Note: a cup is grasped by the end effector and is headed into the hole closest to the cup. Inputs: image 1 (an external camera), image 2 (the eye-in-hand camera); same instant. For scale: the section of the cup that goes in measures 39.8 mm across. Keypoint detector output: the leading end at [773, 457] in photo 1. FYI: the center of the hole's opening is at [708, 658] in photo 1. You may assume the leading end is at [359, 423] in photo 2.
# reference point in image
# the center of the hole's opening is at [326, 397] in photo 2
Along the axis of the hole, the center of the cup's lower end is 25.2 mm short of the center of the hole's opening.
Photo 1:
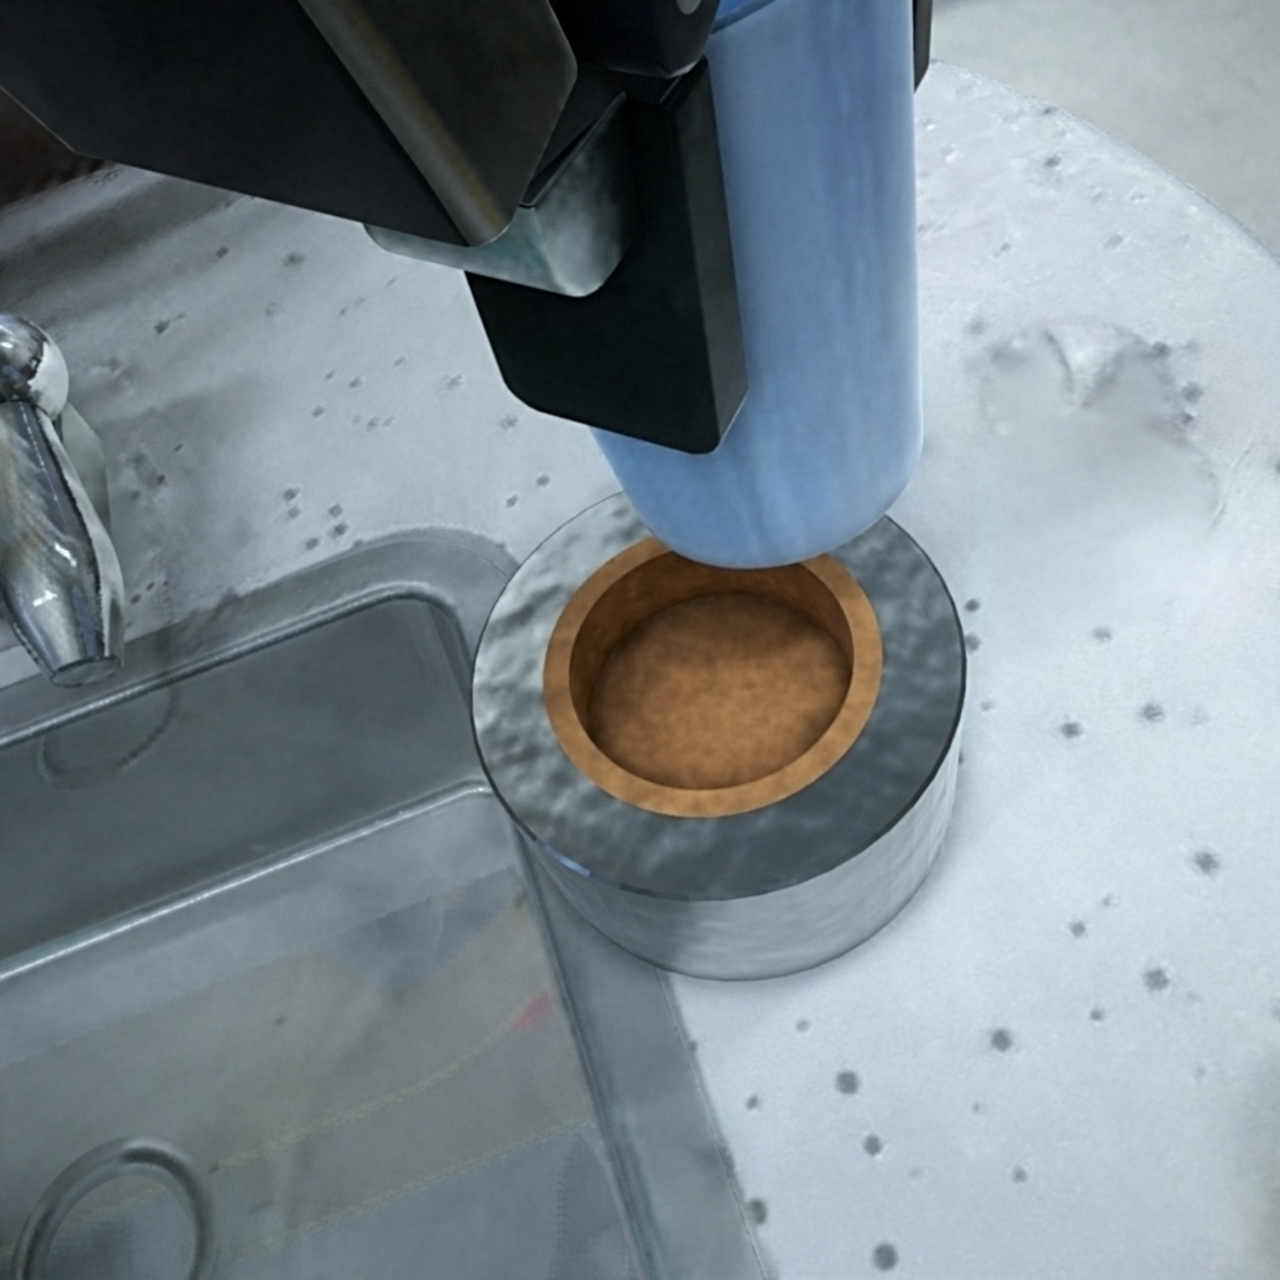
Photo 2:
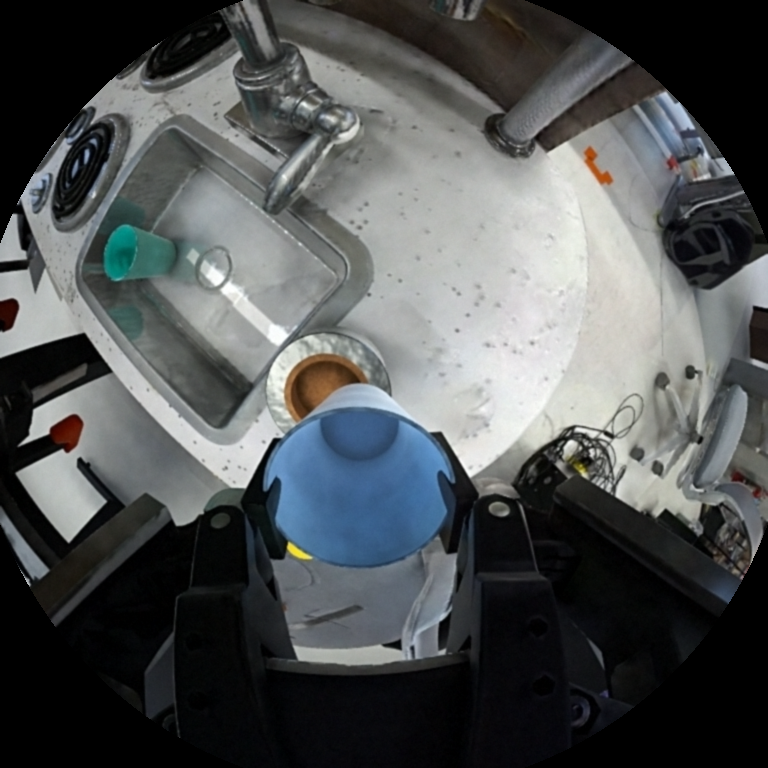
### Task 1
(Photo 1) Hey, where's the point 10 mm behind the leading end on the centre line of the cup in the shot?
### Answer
[757, 400]
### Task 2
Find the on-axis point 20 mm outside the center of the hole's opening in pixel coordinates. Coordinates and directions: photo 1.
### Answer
[688, 578]
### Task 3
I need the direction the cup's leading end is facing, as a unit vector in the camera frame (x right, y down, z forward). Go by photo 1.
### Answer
[0.29, 0.57, 0.77]
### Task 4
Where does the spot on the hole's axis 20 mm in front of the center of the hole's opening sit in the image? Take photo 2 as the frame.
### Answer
[321, 411]
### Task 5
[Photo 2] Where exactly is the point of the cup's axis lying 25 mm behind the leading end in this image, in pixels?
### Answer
[359, 442]
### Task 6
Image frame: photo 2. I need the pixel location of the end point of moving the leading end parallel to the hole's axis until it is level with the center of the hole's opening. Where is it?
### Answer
[360, 404]
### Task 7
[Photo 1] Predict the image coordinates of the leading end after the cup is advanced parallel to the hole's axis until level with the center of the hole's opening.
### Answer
[787, 569]
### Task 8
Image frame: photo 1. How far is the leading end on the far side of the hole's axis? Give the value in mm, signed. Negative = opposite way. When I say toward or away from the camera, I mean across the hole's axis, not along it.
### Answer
12.7
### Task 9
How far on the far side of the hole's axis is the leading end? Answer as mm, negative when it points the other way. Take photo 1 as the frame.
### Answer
12.7
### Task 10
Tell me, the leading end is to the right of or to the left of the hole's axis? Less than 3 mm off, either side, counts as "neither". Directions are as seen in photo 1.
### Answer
right
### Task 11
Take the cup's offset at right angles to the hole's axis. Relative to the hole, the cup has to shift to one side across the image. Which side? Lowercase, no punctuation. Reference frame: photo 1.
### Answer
left
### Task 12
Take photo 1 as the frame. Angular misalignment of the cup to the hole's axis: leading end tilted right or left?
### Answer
right
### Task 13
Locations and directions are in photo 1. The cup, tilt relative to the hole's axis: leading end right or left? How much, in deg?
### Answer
5.9 degrees right
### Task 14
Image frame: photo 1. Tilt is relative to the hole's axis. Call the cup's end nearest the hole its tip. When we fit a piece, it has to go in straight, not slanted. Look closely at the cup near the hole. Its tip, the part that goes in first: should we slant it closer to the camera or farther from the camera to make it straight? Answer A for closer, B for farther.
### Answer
B
